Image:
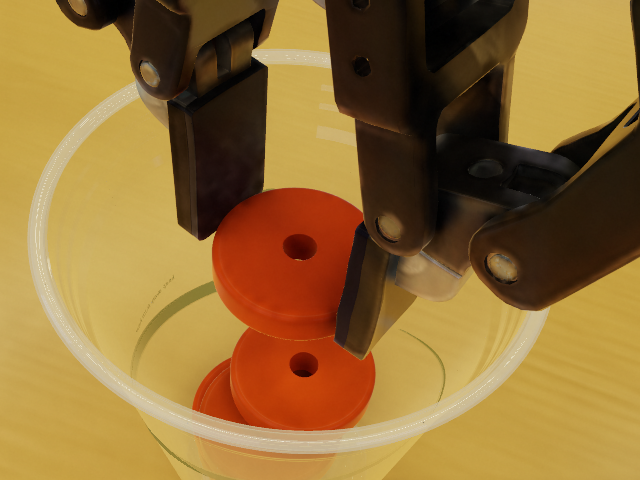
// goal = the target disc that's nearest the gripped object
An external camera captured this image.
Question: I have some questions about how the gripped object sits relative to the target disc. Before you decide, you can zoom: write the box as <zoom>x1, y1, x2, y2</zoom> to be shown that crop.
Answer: <zoom>90, 100, 470, 480</zoom>
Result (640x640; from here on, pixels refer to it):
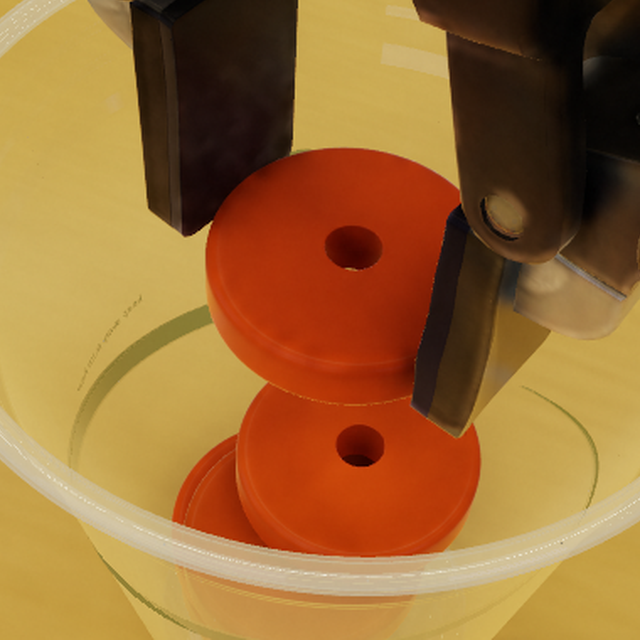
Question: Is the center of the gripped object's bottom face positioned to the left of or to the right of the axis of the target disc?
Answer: left
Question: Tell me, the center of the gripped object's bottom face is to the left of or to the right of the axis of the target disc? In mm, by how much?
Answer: 4.2 mm left
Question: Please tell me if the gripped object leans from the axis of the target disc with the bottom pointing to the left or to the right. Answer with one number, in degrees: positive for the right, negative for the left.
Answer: 0
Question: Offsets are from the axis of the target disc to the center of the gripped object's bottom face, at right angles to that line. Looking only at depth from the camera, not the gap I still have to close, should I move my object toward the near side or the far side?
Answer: Toward the near side.
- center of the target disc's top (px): [360, 445]
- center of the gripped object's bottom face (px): [348, 290]
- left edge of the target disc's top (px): [238, 431]
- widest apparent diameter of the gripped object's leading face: 282 px
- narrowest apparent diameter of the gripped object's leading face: 222 px
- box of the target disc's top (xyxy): [238, 345, 480, 557]
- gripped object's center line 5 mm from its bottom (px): [351, 267]
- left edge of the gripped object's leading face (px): [208, 274]
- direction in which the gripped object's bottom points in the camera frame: [-0.09, 0.65, 0.76]
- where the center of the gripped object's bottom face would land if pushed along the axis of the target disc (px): [335, 428]
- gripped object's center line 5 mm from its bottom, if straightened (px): [351, 267]
